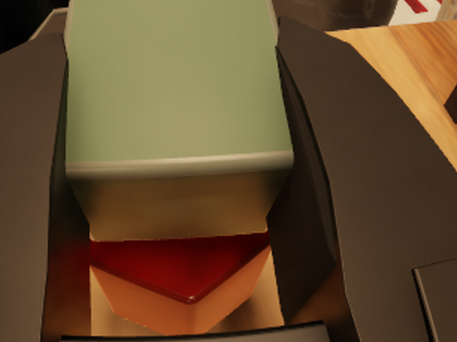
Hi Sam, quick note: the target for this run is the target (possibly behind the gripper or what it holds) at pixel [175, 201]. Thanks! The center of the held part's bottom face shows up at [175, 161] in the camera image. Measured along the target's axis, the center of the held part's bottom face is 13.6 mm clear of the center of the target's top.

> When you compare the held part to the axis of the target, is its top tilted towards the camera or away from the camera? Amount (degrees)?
9° towards
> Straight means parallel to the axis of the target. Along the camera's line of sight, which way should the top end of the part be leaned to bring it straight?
Away from the camera
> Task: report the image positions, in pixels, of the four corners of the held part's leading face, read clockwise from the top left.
[96, 97], [248, 88], [270, 233], [89, 243]
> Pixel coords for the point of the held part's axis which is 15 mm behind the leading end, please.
[172, 118]
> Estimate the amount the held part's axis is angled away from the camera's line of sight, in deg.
25
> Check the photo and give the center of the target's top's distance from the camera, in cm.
9.4 cm
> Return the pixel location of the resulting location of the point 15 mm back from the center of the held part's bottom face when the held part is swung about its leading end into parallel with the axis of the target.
[172, 105]
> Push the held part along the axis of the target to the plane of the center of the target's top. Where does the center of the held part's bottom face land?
[178, 199]
